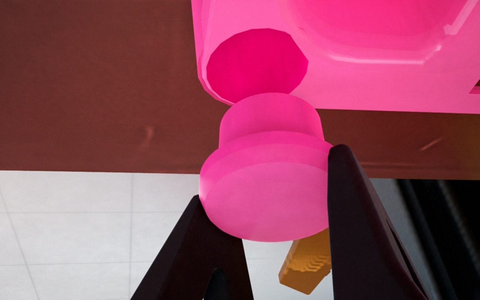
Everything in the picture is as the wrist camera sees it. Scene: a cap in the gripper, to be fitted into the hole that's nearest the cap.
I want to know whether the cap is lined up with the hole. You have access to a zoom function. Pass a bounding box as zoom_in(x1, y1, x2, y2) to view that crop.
zoom_in(130, 0, 420, 290)
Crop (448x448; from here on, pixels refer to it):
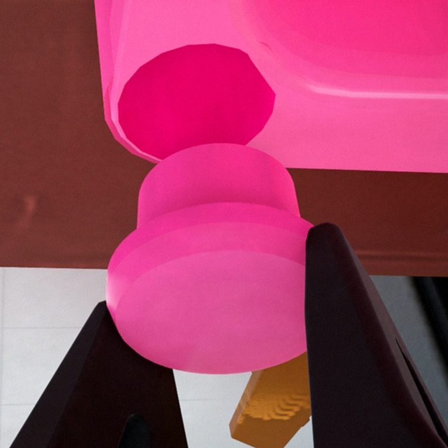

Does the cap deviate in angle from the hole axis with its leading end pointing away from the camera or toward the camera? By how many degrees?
Away, 4°

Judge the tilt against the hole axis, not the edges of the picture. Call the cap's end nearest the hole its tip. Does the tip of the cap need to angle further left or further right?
Further left

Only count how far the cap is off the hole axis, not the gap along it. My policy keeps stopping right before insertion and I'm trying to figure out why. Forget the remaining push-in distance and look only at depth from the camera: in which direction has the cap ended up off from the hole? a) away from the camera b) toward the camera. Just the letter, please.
a

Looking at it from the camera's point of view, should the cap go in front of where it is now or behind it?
front

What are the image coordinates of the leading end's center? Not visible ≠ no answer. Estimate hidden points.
(216, 200)

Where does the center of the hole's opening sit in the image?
(196, 107)

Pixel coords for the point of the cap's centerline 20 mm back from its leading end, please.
(224, 319)

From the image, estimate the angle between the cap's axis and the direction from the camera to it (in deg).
47°

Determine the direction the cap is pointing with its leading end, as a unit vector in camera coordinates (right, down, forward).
[-0.01, -0.76, 0.65]

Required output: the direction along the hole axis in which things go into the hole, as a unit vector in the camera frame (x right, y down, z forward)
[-0.12, -0.79, 0.61]

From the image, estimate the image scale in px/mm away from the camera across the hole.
4.9

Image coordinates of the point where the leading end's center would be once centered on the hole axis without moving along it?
(212, 186)

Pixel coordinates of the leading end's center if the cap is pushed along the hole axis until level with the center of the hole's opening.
(200, 122)
